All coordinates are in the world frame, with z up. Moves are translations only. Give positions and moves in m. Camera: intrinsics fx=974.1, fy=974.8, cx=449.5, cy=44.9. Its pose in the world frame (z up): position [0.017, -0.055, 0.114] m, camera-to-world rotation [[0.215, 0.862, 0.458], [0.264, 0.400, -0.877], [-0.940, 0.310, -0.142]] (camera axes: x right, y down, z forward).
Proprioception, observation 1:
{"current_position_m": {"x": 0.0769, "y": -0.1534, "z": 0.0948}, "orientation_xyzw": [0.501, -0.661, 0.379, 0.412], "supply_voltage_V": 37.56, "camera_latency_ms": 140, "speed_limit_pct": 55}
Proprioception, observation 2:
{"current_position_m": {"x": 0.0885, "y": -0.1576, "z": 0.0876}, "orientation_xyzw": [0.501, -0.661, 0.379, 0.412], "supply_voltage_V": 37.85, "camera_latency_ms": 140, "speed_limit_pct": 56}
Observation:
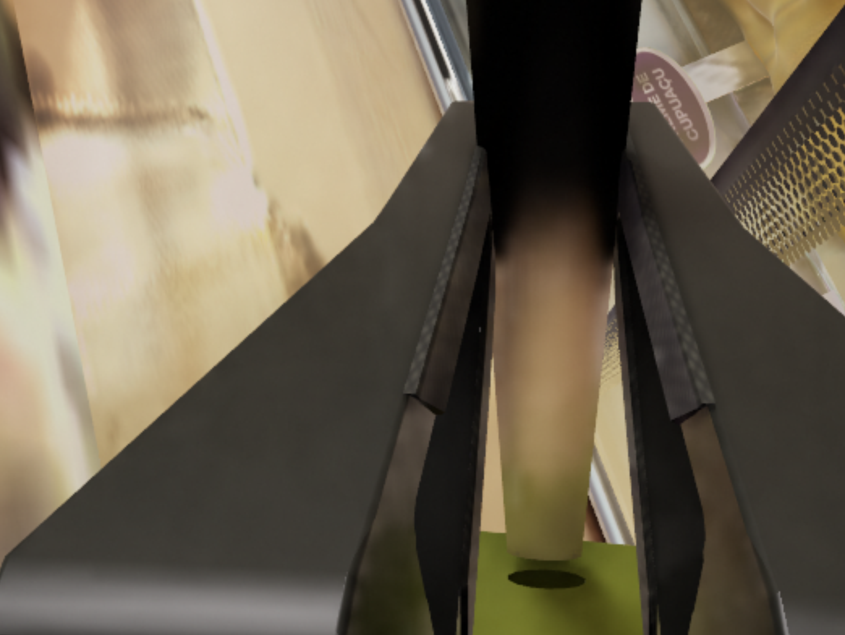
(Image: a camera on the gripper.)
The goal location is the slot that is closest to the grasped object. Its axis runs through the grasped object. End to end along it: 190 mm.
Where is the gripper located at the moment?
{"x": 0.0885, "y": -0.1576, "z": 0.0876}
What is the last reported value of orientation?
[0.501, -0.661, 0.379, 0.412]
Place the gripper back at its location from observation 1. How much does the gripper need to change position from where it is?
{"x": -0.0116, "y": 0.0042, "z": 0.0072}
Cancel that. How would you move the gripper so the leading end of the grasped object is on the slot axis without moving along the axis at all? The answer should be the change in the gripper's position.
{"x": 0.0019, "y": 0.0039, "z": 0.0013}
